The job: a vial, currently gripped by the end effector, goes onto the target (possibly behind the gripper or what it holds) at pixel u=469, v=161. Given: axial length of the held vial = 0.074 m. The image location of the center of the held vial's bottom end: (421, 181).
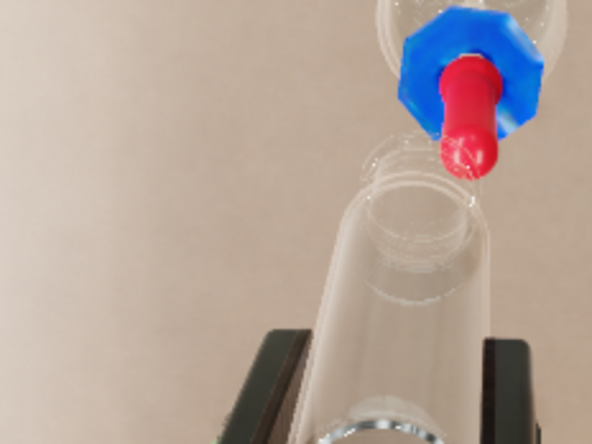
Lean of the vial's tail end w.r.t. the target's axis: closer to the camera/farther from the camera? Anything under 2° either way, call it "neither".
farther
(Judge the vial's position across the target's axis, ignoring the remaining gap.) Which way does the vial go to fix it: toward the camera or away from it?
Away from the camera, 2.7 mm.
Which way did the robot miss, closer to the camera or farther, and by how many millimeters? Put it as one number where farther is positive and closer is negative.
-2.7 mm
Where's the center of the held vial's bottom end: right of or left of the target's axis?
left
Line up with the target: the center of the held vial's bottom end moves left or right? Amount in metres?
right, 0.0093 m
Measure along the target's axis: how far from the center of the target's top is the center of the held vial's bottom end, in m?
0.0160 m
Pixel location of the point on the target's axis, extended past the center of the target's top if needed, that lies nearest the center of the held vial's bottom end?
(467, 198)
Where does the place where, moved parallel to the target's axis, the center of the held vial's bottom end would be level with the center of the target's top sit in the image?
(425, 145)
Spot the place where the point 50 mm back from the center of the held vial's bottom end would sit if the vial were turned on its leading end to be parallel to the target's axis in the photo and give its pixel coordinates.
(400, 342)
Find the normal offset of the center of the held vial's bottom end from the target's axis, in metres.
0.0097 m
